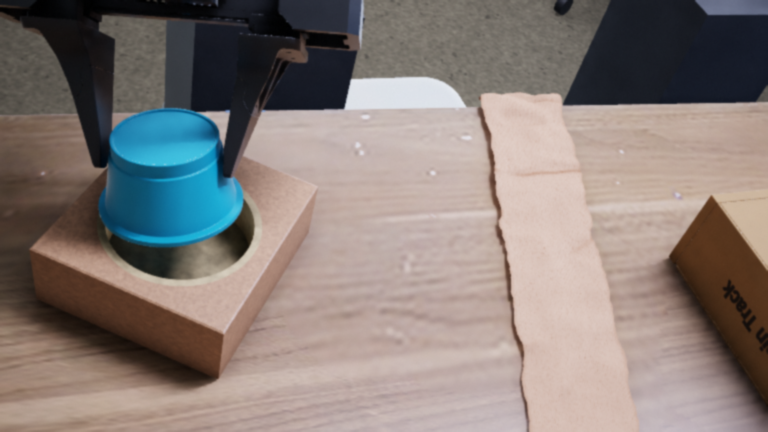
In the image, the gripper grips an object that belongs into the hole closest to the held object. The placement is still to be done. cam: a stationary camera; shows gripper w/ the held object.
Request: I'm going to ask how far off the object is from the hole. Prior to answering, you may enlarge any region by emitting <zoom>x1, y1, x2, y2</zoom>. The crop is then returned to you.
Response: <zoom>10, 10, 320, 320</zoom>
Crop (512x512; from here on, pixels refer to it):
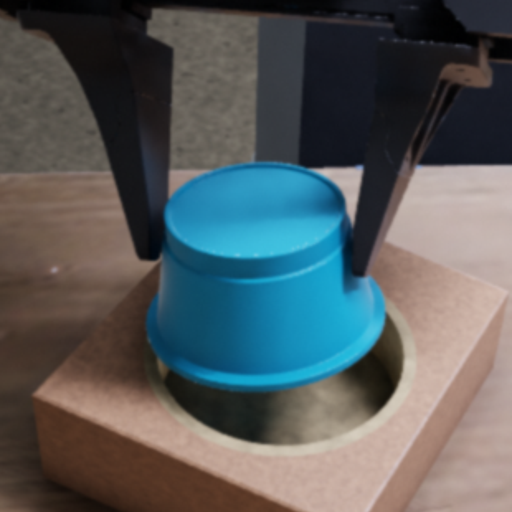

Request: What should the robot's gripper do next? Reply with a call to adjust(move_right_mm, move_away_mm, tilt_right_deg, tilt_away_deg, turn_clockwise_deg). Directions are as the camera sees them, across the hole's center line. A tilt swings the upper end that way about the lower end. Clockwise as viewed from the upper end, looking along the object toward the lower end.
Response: adjust(5.3, -7.1, 7, -10, 0)

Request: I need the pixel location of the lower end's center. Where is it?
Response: [268, 317]

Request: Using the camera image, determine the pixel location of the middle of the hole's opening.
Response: [283, 351]

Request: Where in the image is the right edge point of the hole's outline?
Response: [404, 355]

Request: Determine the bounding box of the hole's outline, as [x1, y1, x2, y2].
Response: [157, 266, 403, 445]

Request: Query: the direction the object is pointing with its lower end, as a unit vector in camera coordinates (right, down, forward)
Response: [-0.07, 0.79, 0.61]

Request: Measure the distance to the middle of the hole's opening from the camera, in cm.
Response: 47.1 cm

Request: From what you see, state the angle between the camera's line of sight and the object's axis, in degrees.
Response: 53 deg

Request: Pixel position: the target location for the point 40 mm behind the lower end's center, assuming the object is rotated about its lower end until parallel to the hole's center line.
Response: [271, 228]

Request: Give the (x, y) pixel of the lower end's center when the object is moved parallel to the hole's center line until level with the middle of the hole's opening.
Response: [267, 334]
